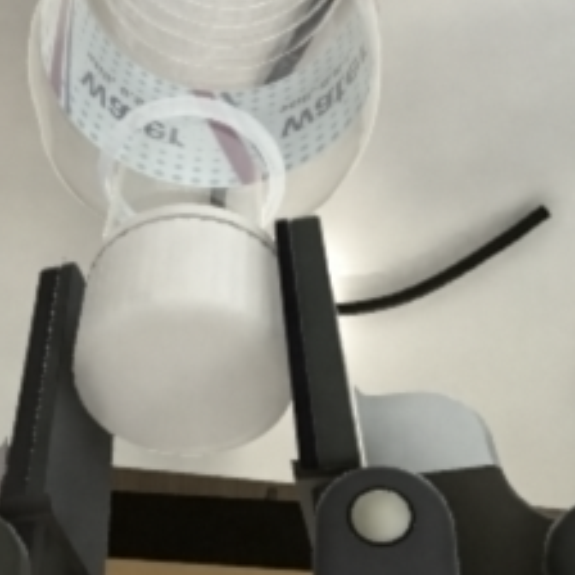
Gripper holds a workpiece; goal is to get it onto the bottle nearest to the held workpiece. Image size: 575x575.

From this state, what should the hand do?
Tilt the workpiece's rear end 2° left and 5° away from the camera, pivoting on its leading end. Shift the workpiece 1.6 mm left and 1.8 mm towards the camera. Then slide it straight on.
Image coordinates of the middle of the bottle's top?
(181, 254)
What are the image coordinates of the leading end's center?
(189, 288)
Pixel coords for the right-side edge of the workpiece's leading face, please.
(290, 298)
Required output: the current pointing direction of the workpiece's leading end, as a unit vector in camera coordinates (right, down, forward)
[0.06, -0.58, 0.81]
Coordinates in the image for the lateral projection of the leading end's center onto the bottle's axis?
(178, 277)
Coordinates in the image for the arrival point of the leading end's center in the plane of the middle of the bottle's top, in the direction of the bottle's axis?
(192, 265)
